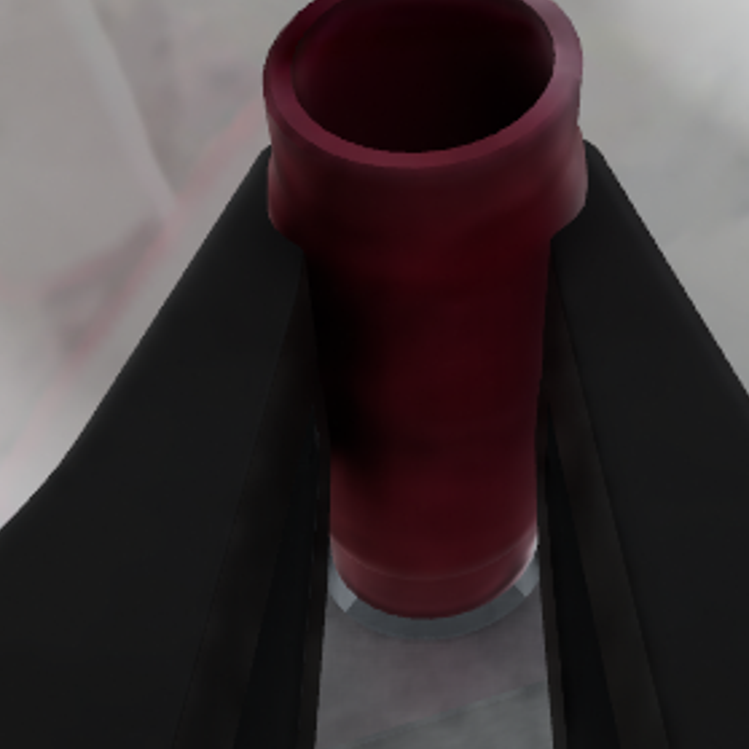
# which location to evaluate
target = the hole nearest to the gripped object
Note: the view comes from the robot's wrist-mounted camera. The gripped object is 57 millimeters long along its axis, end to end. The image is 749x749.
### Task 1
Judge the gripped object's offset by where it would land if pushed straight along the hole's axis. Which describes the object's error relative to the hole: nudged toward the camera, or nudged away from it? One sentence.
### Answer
It's nudged toward the camera.
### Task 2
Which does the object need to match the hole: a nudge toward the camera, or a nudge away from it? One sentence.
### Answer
It needs a nudge away from the camera.
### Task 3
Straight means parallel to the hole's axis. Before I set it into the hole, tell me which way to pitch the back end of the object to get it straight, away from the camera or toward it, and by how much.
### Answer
Away from the camera by 4°
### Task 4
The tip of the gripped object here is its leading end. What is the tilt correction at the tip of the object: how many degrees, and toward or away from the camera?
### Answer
4° toward the camera
